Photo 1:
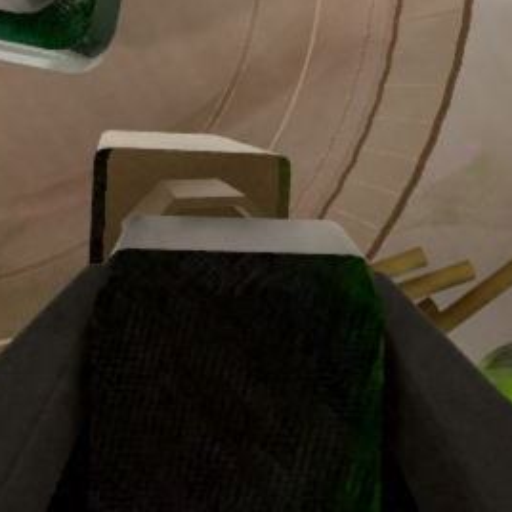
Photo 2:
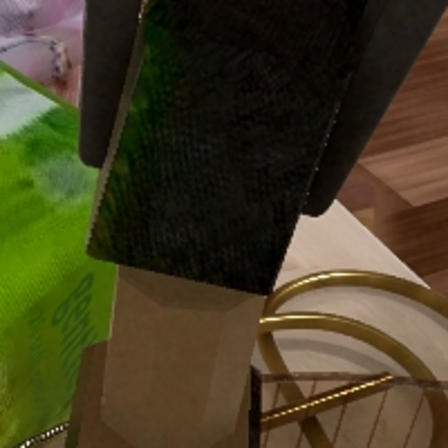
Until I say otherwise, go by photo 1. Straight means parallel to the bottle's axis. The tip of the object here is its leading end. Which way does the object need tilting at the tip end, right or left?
Left

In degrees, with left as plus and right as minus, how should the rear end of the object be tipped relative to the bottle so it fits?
-7°

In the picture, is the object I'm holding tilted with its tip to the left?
No

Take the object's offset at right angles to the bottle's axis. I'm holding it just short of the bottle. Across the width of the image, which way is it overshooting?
To the right.

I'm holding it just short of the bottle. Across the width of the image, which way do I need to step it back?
To the left.

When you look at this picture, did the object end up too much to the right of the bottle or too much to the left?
right

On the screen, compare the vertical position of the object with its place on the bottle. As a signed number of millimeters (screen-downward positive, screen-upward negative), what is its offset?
+6.9 mm

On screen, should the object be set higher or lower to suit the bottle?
higher
